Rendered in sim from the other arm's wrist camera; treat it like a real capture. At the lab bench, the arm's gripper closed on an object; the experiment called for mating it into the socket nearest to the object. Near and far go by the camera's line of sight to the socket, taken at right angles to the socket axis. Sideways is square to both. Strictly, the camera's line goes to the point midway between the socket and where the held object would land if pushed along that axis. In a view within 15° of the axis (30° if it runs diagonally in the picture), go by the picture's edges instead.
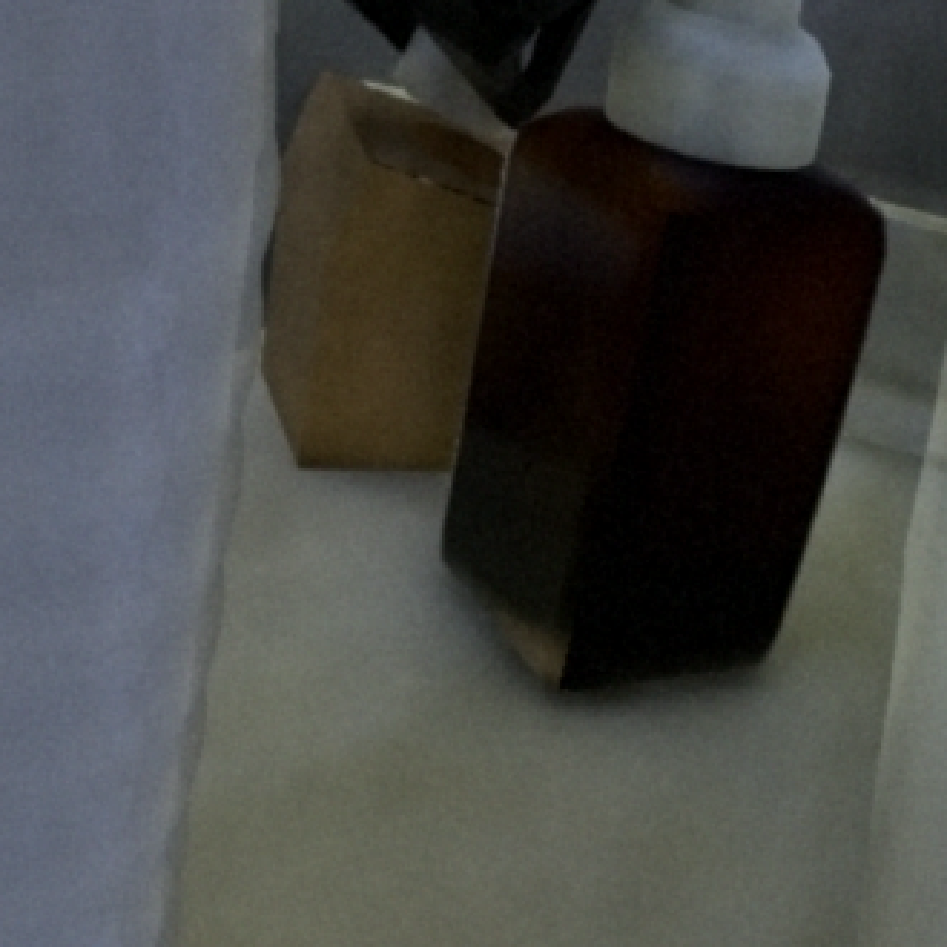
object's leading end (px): x=447, y=106
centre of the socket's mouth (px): x=473, y=157
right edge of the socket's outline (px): x=537, y=190
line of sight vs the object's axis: 79.9 deg
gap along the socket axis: 6.4 mm
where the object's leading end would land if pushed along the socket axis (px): x=436, y=128
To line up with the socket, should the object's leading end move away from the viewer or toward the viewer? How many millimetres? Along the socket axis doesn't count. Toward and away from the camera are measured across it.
Can't tell exactly from this view: probably between 11.0 mm toward and 1.0 mm away. I'd look again from closer, or from another side.
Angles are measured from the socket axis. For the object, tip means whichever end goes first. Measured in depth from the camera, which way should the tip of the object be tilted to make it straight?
Away from the camera
